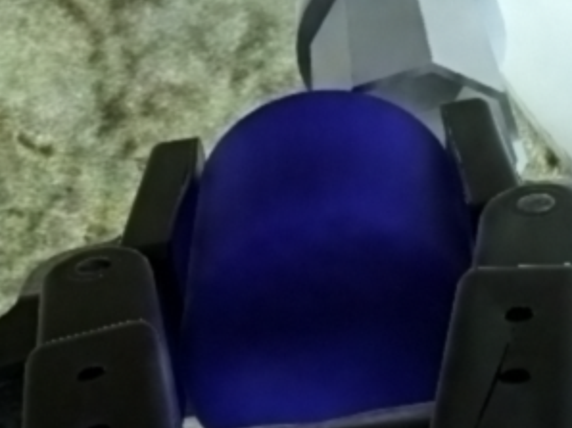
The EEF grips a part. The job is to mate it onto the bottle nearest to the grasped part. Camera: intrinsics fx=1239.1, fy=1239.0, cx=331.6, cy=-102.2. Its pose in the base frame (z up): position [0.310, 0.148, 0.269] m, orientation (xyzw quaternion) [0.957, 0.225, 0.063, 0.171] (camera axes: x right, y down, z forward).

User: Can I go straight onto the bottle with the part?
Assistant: No. Shift the part 14 mm right. Then guide it straight on.
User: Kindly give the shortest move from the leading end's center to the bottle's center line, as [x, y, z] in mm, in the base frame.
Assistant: [11.2, 8.3, 0.0]
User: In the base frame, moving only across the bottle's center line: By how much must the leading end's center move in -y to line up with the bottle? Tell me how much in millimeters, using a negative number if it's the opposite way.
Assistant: -8
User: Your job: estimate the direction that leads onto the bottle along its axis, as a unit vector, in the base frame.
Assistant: [0.00, 0.00, -1.00]
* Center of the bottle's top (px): (422, 158)
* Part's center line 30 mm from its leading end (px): (333, 356)
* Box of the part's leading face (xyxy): [197, 90, 458, 315]
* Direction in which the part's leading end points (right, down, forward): [-0.02, -0.34, 0.94]
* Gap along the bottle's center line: 8 mm
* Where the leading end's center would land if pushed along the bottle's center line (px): (326, 174)
